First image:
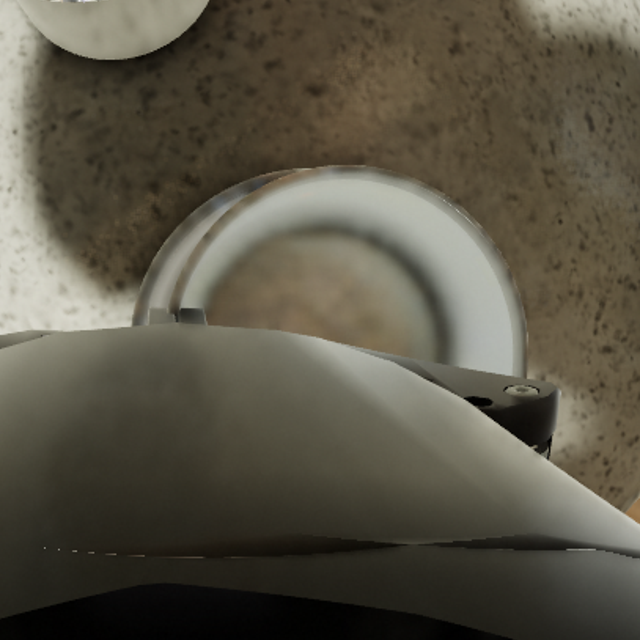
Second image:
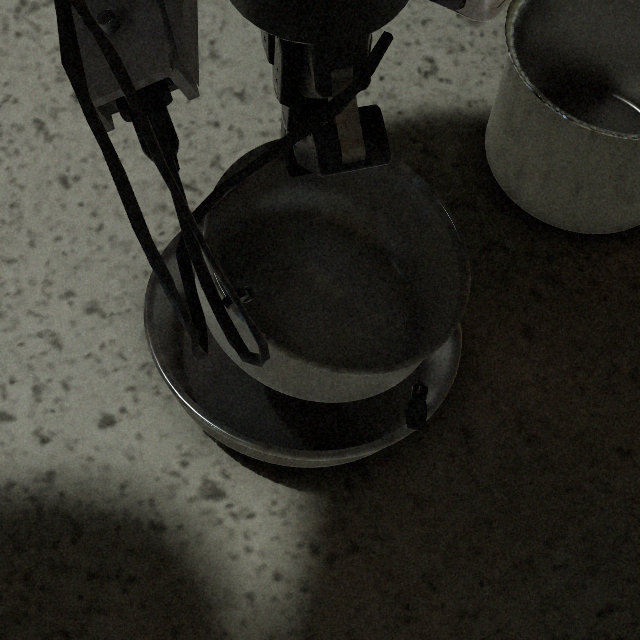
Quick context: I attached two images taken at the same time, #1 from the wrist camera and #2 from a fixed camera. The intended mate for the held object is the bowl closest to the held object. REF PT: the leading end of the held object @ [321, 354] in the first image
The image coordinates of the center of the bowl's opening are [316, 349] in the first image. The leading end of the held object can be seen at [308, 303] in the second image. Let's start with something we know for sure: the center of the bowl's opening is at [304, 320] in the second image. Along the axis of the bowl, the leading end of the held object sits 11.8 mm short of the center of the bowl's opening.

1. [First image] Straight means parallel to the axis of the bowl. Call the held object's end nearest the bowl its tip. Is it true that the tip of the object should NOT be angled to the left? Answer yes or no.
yes
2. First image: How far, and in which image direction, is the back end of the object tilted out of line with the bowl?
6° to the right
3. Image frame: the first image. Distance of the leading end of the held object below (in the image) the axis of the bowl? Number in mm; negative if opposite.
0.0
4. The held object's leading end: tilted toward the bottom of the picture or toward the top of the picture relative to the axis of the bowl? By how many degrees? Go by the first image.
Down, 7°
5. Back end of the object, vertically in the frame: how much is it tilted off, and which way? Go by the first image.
7°, up
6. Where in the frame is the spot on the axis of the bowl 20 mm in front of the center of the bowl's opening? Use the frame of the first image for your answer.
[327, 357]
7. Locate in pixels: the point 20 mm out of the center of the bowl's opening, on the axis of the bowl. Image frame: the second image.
[311, 293]
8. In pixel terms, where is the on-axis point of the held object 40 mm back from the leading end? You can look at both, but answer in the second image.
[337, 253]
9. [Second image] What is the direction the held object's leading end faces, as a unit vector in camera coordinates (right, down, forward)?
[-0.30, 0.49, 0.82]
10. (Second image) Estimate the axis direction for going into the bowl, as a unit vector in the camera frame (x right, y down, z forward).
[-0.15, 0.56, 0.81]
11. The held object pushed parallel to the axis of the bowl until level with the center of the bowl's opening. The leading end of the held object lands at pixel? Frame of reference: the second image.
[304, 319]
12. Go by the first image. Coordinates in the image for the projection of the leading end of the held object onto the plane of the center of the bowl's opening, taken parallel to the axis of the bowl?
[315, 349]
